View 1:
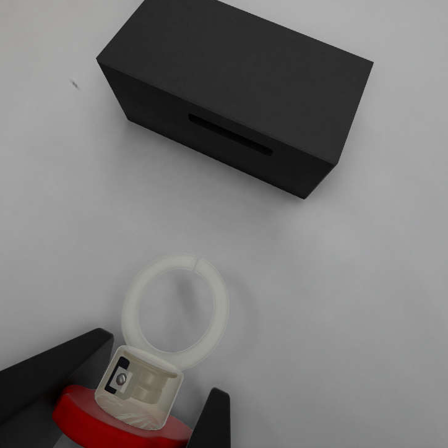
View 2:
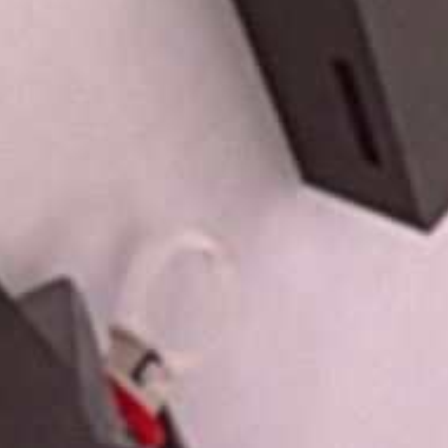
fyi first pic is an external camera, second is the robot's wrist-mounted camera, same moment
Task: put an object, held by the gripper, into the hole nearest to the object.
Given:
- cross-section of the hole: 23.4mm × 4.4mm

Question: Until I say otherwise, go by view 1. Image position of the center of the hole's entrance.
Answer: (229, 134)
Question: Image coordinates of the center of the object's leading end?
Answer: (199, 257)
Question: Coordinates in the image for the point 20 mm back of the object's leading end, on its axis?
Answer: (155, 351)
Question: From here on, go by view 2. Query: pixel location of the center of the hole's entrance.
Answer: (356, 113)
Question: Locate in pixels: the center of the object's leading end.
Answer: (224, 247)
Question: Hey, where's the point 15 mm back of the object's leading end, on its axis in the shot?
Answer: (167, 319)
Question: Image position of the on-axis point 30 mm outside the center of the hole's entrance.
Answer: (235, 238)
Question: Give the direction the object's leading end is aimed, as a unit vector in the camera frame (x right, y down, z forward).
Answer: [0.57, -0.74, 0.36]
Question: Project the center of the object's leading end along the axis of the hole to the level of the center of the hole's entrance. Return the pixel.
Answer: (337, 130)
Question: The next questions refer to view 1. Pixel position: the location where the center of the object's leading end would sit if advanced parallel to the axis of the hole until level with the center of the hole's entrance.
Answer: (249, 154)
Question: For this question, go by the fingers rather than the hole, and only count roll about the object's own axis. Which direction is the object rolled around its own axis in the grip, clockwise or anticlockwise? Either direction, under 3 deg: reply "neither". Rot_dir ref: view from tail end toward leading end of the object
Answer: neither
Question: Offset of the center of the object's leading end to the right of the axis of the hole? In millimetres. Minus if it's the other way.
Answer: +7
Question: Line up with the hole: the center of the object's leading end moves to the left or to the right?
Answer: left
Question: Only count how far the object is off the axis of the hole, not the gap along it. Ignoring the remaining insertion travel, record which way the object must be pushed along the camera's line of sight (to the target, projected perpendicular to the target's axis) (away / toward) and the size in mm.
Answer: Toward, 5 mm
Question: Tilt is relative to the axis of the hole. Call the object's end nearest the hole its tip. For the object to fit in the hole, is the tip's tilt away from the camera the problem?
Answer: Yes
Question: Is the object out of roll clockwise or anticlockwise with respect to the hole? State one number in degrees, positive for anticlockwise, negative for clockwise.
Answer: +7.9
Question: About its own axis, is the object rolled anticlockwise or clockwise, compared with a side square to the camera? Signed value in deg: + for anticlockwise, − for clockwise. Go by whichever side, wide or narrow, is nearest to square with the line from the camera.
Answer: +13.3
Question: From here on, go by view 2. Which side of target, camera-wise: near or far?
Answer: Far.
